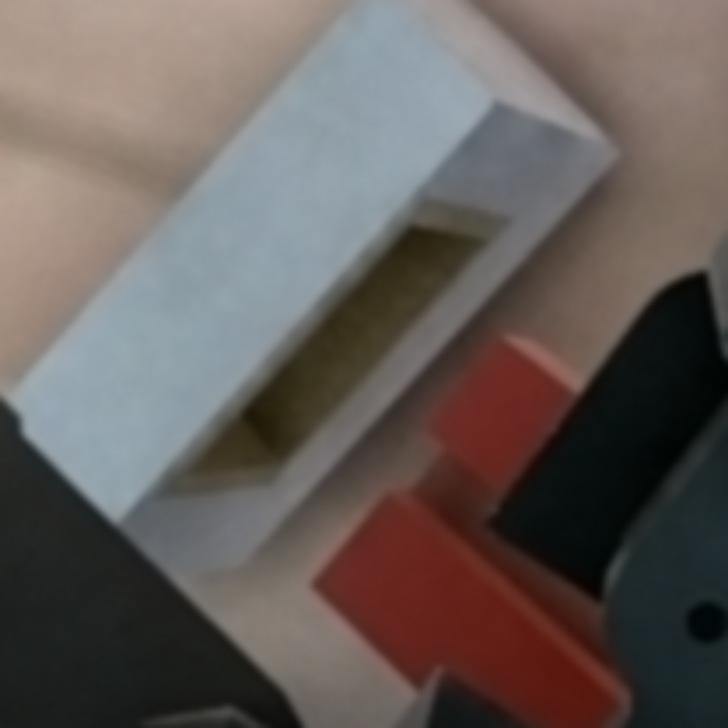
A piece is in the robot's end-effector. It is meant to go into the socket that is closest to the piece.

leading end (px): (423, 453)
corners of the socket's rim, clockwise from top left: (410, 223), (488, 239), (281, 465), (182, 475)
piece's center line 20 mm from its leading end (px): (535, 552)
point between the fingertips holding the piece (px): (620, 600)
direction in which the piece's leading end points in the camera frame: [-0.77, -0.60, 0.23]

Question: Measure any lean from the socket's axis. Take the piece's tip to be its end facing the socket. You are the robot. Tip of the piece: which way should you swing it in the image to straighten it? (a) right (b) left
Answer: a

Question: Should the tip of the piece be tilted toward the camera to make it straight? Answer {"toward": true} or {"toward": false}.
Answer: {"toward": false}

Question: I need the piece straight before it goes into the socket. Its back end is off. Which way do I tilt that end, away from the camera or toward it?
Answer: Toward the camera.

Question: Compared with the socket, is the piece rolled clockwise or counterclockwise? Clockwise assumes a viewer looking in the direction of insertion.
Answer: clockwise

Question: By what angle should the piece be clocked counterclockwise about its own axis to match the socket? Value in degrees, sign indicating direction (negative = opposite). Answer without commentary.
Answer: 8

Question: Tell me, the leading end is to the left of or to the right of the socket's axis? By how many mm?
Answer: 0.2 mm left

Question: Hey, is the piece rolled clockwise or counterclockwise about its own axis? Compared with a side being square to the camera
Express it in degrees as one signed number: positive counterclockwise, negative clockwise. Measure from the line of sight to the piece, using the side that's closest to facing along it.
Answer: 13
